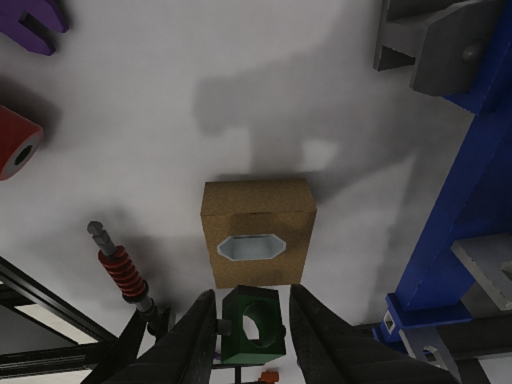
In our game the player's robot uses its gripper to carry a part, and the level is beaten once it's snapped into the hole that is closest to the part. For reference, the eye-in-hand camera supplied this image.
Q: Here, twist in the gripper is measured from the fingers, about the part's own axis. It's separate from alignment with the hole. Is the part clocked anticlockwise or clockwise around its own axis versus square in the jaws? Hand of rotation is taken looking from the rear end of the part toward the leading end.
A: clockwise

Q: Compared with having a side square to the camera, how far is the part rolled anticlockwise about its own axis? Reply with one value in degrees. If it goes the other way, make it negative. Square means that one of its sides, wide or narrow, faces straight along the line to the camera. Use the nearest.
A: -28

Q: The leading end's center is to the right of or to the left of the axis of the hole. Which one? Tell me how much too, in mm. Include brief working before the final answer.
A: Leading end at (249, 294), hole at (251, 248)
Gap along the axis ≈ 28.3 mm
Pushed straight in, it lands at (247, 248)
Its miss has a component of 3.9 px to the left
Scale that way ≈ 1.67 px/mm
Offset = 3.9 / 1.67 = 2.3 mm
Answer: left, 2.3 mm

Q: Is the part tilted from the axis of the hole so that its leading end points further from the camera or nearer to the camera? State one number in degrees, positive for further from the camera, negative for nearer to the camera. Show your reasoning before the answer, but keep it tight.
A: If it were straight, the part would be seen about 64° from end-on
It's seen about 69° from end-on
Its rear end leans 69 - 64 = 5° further from the camera, so its leading end points nearer to the camera
Answer: -5
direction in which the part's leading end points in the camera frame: [-0.07, -0.72, 0.69]
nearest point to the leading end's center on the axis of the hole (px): (254, 294)
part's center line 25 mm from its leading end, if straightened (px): (252, 351)
